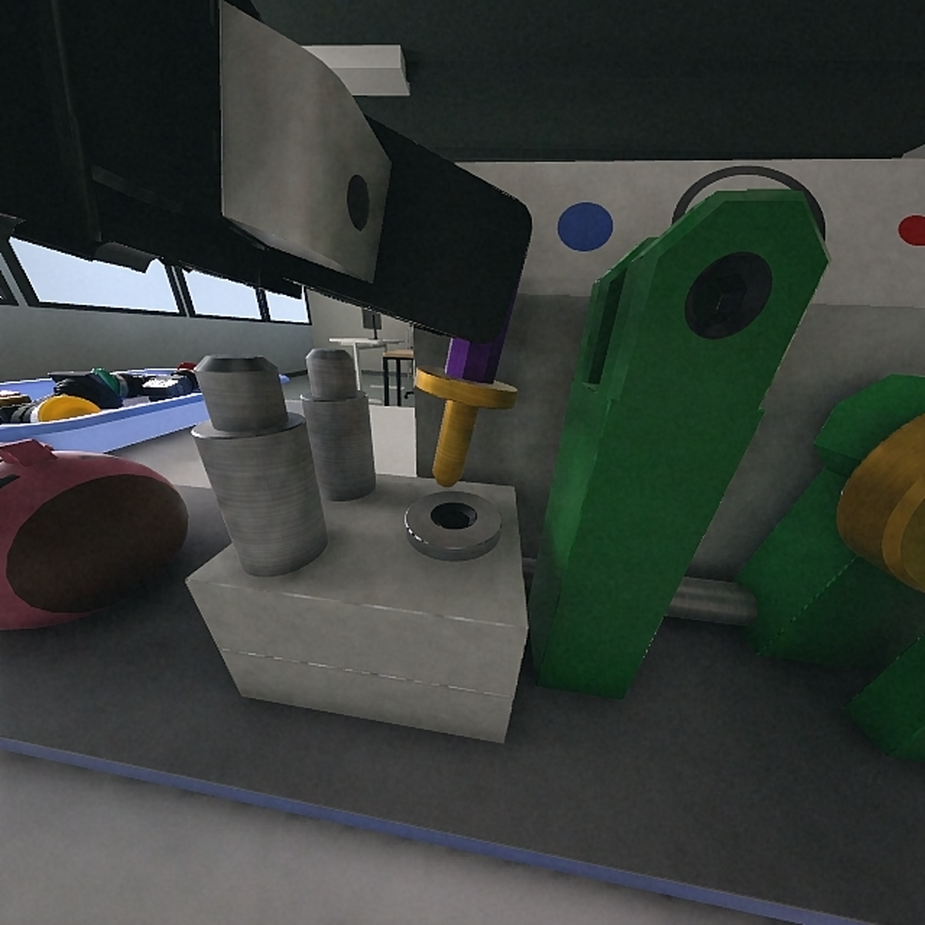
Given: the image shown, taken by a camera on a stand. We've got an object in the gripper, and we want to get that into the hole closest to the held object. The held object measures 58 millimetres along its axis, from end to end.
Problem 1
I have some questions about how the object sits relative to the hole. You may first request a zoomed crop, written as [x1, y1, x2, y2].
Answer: [360, 340, 580, 560]
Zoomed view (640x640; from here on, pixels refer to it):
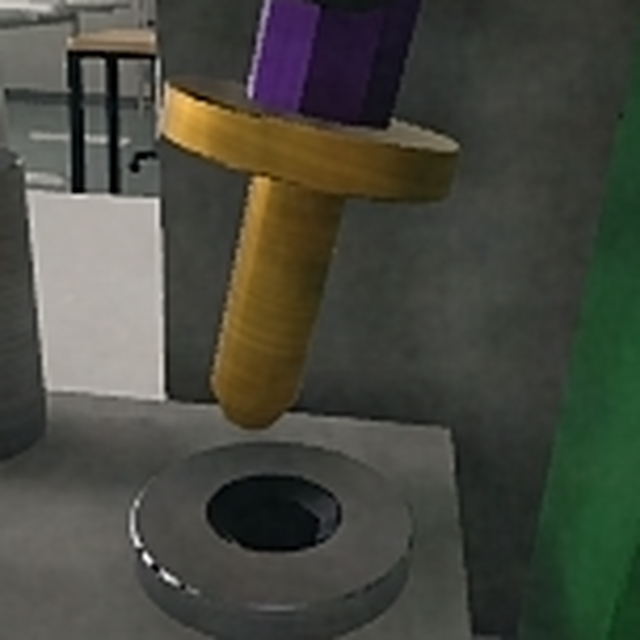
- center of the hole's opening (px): (274,510)
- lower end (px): (248,417)
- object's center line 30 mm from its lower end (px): (322,85)
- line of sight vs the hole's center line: 55°
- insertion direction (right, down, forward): [-0.04, 0.91, 0.41]
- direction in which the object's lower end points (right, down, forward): [-0.22, 0.90, 0.37]
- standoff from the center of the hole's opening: 8 mm
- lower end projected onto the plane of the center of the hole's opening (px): (247,488)
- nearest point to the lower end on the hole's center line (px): (276,438)
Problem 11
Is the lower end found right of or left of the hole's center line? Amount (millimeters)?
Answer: left, 3 mm
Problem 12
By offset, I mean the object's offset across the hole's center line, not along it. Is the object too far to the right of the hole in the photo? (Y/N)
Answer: N
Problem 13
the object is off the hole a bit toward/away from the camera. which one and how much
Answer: away, 4 mm
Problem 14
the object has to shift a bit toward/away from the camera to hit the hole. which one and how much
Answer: toward, 4 mm
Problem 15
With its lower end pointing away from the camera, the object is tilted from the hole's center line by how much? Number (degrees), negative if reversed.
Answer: -1
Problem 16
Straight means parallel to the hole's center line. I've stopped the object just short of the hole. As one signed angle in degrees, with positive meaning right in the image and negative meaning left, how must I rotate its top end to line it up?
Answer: -10°
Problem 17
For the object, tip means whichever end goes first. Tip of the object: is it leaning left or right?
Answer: Left.
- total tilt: 10°
